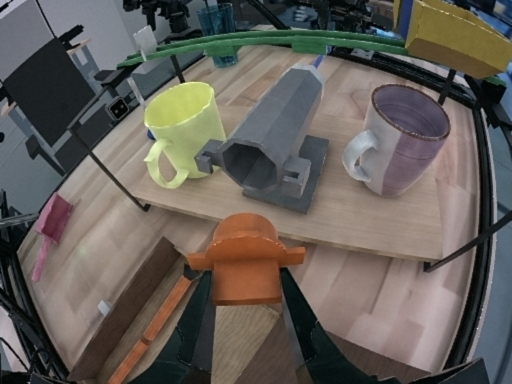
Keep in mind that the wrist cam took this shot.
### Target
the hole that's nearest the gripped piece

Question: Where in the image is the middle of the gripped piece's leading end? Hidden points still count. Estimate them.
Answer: (245, 233)
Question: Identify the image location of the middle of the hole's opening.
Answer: (249, 167)
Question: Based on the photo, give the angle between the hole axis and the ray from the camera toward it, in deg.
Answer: 51°
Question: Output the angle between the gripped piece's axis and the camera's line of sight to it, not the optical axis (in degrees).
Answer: 49°
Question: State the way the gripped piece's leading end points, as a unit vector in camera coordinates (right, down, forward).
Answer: [-0.05, -0.63, 0.78]
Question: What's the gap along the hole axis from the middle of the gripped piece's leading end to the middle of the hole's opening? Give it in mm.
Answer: 41 mm
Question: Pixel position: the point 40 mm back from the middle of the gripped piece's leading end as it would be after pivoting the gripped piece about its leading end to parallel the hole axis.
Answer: (215, 290)
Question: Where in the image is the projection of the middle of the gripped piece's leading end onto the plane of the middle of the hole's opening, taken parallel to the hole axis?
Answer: (269, 186)
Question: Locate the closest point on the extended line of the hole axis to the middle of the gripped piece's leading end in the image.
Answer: (220, 213)
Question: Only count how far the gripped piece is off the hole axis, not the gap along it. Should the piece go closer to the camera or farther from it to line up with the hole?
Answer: Closer
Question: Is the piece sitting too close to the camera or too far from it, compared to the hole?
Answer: Too far
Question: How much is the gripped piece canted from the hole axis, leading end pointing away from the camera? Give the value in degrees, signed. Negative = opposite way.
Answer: 21
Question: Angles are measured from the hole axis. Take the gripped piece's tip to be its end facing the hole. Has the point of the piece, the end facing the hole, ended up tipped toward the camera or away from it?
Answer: Away from it
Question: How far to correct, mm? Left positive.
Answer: 19 mm
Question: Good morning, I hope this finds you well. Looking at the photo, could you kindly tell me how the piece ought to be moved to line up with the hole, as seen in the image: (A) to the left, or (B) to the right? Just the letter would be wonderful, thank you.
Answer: A
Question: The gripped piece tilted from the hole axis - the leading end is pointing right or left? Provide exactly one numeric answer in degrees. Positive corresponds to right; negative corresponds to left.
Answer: -20
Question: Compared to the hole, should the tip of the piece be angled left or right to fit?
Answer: Right.
